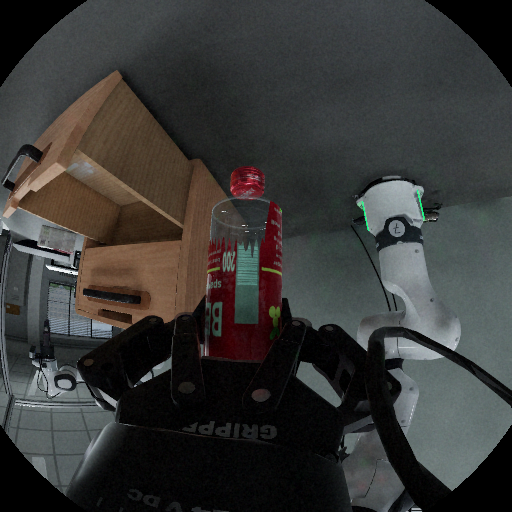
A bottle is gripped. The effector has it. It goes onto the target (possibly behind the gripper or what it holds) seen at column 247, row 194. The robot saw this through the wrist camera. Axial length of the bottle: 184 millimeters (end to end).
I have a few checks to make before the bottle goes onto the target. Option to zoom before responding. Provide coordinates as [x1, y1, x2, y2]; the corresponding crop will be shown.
[150, 150, 360, 360]
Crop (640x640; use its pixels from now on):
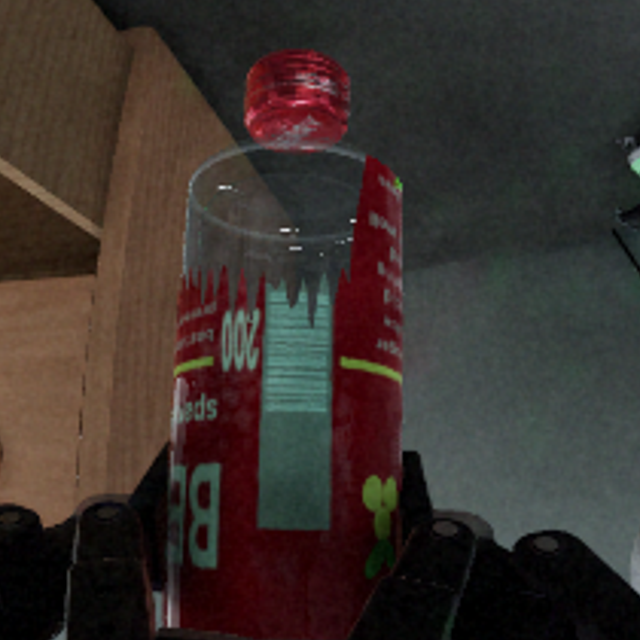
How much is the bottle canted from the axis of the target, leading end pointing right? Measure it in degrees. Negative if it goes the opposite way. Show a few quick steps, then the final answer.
Leading end at (295, 183)
50 mm back along its center line: (287, 375)
If it were straight, that would be at (287, 378)
The difference has a component of 0.2 px right
At about 4.3 px/mm, that's 0.2 / 4.3 = 0.0 mm
Its back end leans asin(0.0 / 50) = 0° that way
Answer: 0
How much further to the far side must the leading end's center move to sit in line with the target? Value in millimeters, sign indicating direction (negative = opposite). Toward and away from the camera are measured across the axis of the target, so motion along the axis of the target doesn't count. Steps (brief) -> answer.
Leading end at (295, 183), target at (295, 134)
Gap along the axis ≈ 14.2 mm
Pushed straight on, it lands at (297, 135)
Its miss has a component of 1.3 px to the far side
Scale that way ≈ 1.87 px/mm
Offset = 1.3 / 1.87 = 0.7 mm
Answer: -0.7
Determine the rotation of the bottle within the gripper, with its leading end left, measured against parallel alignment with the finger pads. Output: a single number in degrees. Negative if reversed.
+1
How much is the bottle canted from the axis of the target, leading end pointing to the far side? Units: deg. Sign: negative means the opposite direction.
+3
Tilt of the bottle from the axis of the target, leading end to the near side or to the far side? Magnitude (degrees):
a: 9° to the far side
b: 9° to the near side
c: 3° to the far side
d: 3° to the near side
c
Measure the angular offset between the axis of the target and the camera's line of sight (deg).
60
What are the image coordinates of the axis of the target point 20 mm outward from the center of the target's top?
(292, 202)
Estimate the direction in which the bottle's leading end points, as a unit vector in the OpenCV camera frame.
[0.02, -0.96, 0.29]
